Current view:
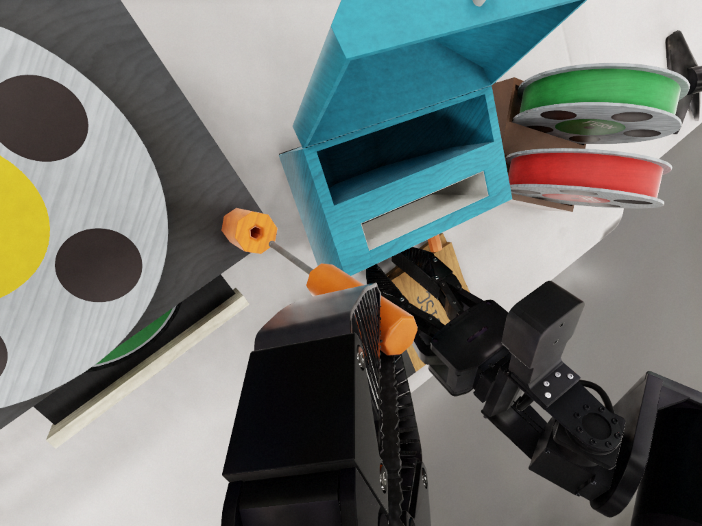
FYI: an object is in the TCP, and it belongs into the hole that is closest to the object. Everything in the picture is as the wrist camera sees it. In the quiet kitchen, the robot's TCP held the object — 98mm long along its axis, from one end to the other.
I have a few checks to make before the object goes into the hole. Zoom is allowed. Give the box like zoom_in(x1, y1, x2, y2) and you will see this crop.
zoom_in(210, 190, 310, 290)
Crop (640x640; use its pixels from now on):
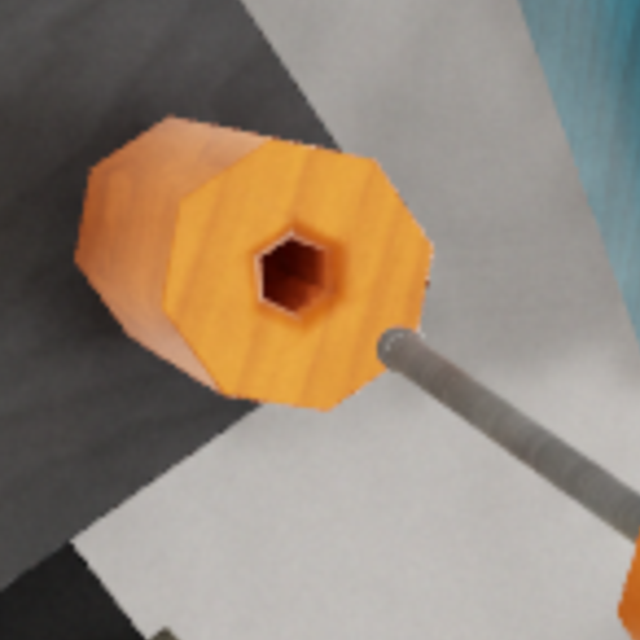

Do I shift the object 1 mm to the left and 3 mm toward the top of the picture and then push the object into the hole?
Not yet. Swing the object's tail end 10° to the left and 12° toward the top of the picture, pivoting on its leading end. Then make that move, and push it straight in.
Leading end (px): x=389, y=342
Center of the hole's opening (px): x=300, y=276
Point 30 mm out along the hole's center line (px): x=396, y=314
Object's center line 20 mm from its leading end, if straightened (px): x=465, y=374
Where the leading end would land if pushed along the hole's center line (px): x=316, y=310
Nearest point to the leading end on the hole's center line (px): x=372, y=305
